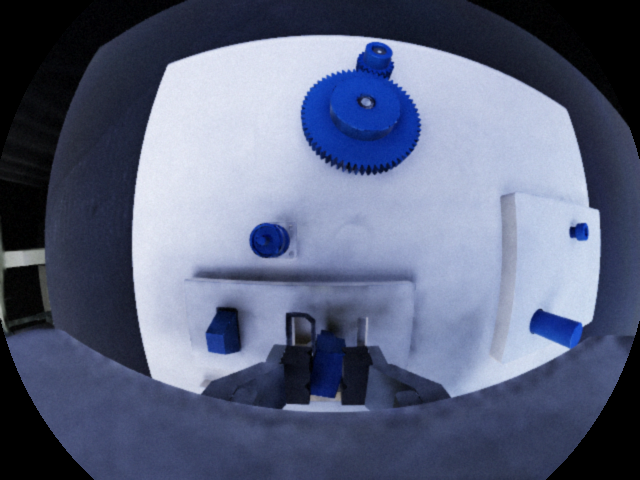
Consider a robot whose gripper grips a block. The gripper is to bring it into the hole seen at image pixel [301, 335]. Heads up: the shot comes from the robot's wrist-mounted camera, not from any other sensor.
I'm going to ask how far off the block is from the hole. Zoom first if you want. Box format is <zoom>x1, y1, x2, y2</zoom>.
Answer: <zoom>280, 280, 400, 400</zoom>
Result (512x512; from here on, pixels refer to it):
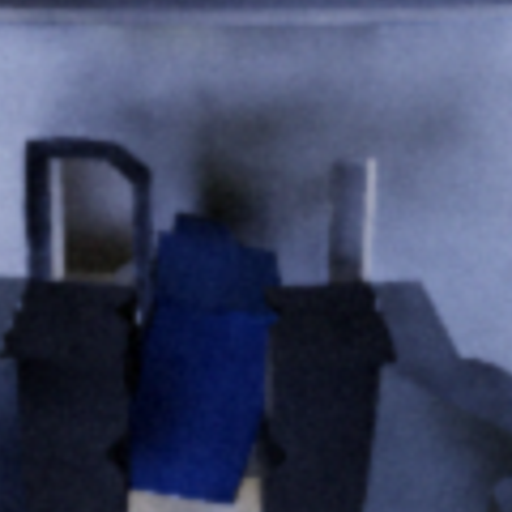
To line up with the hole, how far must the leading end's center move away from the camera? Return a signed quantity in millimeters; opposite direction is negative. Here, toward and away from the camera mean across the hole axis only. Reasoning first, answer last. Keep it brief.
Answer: Leading end at [196, 288], hole at [92, 236]
Gap along the axis ≈ 2.0 mm
Pushed straight in, it lands at [196, 280]
Its miss has a component of 32.7 px farther from the camera
Scale that way ≈ 7.92 px/mm
Offset = 32.7 / 7.92 = 4.1 mm
Answer: -4.1
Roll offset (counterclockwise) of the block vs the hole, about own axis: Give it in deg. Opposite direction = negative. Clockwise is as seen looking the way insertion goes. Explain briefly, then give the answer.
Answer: Across its leading end, its midline runs from [159, 281] to [232, 294]
Matched to the hole, that would run from [159, 288] to [233, 288]
So it's rolled about 11° clockwise
Answer: -11
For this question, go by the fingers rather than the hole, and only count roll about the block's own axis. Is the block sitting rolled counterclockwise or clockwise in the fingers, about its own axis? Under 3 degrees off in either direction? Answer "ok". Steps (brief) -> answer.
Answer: Across its leading end, its midline runs from [159, 281] to [232, 294]
Square in the fingers, that would run from [159, 287] to [233, 288]
So it's rolled about 11° clockwise
Answer: Clockwise
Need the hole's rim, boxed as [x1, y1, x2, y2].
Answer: [48, 158, 134, 309]
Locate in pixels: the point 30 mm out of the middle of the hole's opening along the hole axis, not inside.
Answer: [58, 375]
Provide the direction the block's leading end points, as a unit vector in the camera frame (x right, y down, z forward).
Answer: [0.03, 0.03, 1.00]
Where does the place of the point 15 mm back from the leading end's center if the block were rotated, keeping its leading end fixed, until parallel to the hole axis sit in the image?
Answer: [197, 355]
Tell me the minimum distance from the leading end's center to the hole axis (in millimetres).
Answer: 12.7
